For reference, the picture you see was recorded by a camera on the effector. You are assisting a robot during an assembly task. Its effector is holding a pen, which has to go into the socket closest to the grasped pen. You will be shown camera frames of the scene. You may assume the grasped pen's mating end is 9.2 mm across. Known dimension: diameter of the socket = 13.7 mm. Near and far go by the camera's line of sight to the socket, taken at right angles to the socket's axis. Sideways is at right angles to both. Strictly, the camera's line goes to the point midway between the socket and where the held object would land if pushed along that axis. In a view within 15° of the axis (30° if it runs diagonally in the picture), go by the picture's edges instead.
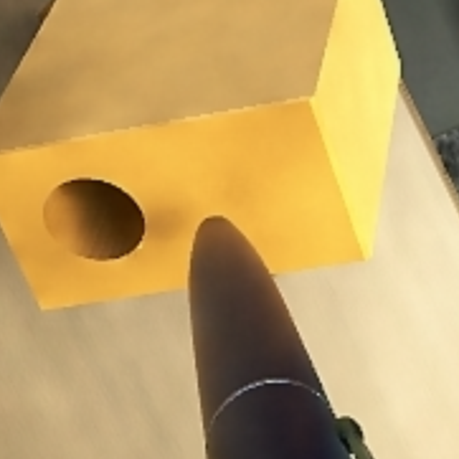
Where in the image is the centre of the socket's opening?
(93, 220)
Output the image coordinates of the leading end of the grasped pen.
(215, 235)
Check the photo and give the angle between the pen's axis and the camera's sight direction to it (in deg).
14.1°
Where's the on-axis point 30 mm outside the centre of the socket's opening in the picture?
(26, 382)
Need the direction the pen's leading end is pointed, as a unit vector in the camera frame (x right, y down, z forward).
[-0.20, -0.09, 0.98]
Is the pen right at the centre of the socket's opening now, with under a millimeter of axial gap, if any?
No
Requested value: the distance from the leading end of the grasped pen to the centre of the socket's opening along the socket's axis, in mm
7 mm
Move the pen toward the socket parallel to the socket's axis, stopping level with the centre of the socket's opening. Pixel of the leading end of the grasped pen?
(226, 199)
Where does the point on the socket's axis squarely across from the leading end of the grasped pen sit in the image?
(78, 256)
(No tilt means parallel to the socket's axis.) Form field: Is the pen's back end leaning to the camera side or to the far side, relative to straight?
The back end leans 29.0° to the camera side.
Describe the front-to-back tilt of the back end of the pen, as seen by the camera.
Leaning toward the camera
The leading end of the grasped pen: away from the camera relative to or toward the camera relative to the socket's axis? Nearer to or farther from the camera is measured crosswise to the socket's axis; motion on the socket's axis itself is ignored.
Toward
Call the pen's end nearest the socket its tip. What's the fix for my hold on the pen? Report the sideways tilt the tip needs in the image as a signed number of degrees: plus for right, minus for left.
5.8°
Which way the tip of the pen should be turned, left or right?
It should be turned to the right.
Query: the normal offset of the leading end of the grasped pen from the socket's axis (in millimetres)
19 mm
